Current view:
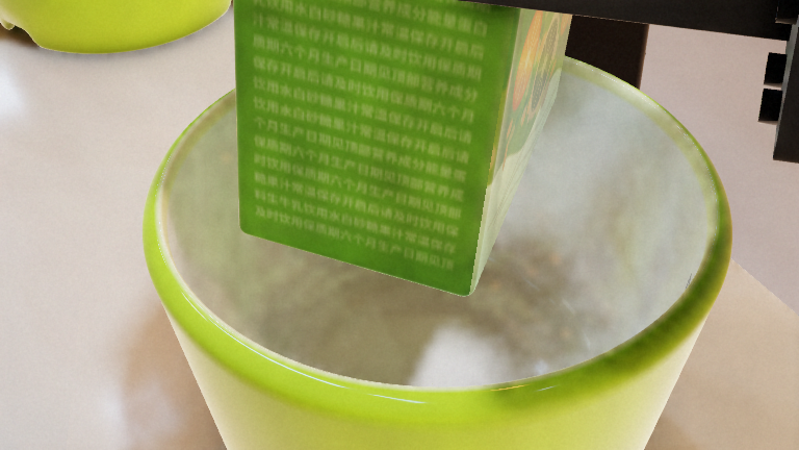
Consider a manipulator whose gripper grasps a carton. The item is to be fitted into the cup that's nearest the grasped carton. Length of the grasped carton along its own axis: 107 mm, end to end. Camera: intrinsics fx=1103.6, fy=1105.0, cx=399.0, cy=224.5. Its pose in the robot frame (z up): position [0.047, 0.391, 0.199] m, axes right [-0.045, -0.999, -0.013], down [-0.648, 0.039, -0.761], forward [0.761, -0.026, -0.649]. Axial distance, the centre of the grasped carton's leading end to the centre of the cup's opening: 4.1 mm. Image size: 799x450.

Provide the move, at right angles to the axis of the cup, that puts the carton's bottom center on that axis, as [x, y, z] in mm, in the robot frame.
[-0.7, -4.5, 0.0]
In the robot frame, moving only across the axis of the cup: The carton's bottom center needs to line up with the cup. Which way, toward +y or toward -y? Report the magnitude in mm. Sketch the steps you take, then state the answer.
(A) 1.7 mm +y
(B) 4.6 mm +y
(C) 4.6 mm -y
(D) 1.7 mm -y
Move to the right ≈ 4.6 mm, along [-0.06, -1.00, 0.00]
Move further from the camera ≈ -0.4 mm, along [1.00, -0.06, 0.00]
y: 4.6 × -1.0 + -0.4 × -0.06 = -4.6 mm
So: C
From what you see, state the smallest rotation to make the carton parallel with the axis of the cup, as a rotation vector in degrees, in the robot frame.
[-5, 0, 0]
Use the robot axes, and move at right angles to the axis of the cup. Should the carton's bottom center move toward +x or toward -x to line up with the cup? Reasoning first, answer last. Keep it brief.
Move to the right ≈ 4.6 mm, along [-0.06, -1.00, 0.00]
Move further from the camera ≈ -0.4 mm, along [1.00, -0.06, 0.00]
x: 4.6 × -0.06 + -0.4 × 1.0 = -0.7 mm
So: -x
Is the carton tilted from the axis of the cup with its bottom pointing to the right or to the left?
Left
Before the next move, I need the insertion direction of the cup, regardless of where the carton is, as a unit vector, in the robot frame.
[0.00, 0.00, -1.00]
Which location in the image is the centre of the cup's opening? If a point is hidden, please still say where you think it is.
(435, 179)
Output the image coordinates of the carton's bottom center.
(411, 161)
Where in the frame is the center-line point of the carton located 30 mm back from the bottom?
(425, 21)
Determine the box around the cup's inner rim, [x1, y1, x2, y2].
[164, 38, 711, 386]
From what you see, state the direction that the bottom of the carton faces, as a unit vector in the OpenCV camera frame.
[-0.08, 0.76, 0.65]
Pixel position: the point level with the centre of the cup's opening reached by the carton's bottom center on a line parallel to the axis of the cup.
(411, 178)
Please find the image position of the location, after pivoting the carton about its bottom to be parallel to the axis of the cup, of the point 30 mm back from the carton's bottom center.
(410, 20)
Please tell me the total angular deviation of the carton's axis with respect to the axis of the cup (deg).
5°
